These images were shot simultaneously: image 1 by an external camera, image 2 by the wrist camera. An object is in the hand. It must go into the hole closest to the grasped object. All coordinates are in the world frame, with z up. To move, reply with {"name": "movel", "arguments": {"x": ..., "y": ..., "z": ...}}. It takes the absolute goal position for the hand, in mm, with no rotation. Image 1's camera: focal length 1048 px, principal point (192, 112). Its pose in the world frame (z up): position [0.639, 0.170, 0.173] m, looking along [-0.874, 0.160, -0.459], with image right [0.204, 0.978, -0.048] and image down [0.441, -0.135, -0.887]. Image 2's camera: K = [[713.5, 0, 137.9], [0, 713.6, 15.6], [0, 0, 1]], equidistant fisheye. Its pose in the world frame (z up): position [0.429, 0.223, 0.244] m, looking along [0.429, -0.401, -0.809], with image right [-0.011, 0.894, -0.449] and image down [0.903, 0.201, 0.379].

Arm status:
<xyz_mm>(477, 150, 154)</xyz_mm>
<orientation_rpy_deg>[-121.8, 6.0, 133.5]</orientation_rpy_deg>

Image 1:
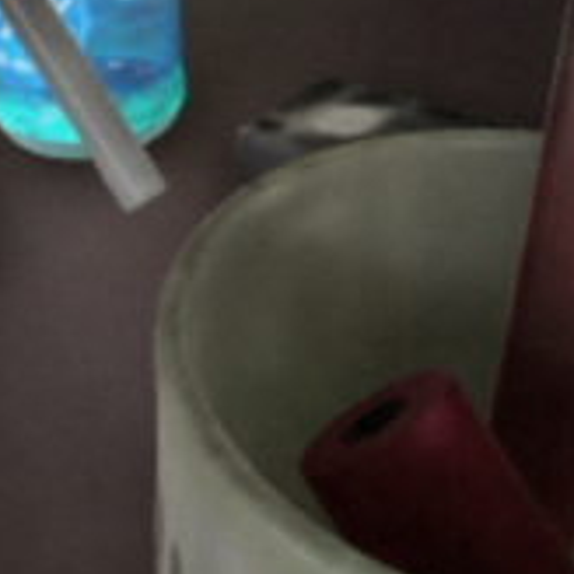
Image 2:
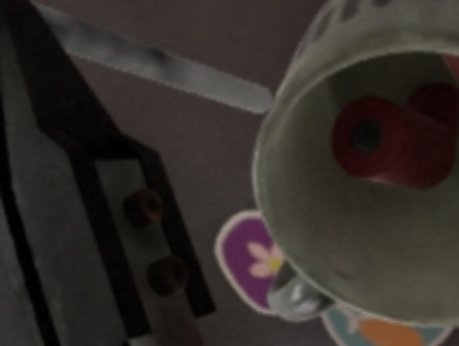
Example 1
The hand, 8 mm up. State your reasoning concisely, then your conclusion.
Now at (477, 150, 154)
Move by (0, 0, 8)
x: 477 + 0 = 477
y: 150 + 0 = 150
z: 154 + 8 = 162
So: {"name": "movel", "arguments": {"x": 477, "y": 150, "z": 162}}
